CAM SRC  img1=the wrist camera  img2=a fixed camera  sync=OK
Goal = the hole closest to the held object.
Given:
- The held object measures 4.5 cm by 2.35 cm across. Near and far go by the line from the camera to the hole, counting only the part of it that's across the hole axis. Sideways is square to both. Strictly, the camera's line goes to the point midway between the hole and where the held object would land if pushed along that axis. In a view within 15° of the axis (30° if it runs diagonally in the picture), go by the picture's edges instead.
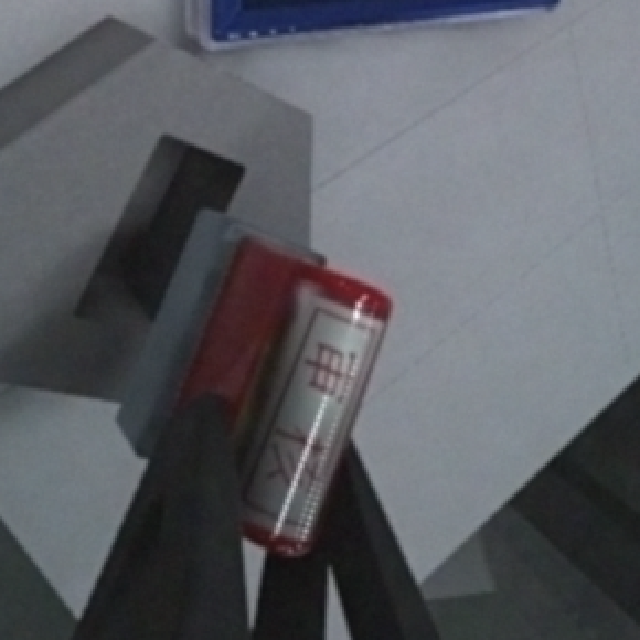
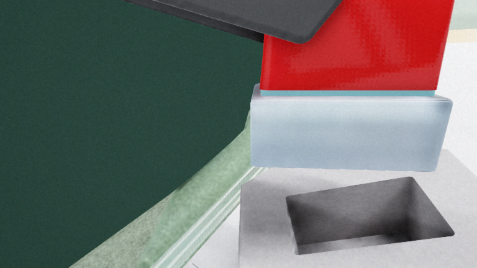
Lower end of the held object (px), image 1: [208, 329]
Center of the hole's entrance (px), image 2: [357, 212]
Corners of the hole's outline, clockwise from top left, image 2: [285, 196], [412, 175], [457, 235], [293, 255]
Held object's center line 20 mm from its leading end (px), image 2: [338, 81]
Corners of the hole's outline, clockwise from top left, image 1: [162, 131], [248, 167], [163, 338], [71, 316]
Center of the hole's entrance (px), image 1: [163, 238]
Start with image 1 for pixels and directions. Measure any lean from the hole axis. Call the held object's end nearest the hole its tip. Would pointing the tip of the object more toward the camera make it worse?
No
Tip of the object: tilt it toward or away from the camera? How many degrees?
Toward, 17°
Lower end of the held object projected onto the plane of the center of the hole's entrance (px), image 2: [338, 219]
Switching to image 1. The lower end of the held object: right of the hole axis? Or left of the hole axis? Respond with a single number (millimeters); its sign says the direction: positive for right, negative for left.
-5.4
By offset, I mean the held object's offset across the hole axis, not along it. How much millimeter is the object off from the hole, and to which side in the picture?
5.4 mm to the left
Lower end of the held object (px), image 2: [330, 151]
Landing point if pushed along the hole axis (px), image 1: [156, 266]
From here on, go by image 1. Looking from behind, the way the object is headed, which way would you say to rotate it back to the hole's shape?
Counterclockwise.
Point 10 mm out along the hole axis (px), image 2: [356, 192]
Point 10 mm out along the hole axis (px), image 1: [179, 256]
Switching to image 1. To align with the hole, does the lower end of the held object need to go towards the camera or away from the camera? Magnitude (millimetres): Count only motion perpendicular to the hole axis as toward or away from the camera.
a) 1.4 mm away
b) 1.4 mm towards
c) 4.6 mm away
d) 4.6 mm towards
d
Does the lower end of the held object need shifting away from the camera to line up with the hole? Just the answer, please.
No
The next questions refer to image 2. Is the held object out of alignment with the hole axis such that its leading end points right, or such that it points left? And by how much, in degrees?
10° left
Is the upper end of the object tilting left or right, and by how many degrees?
Right, 10 degrees
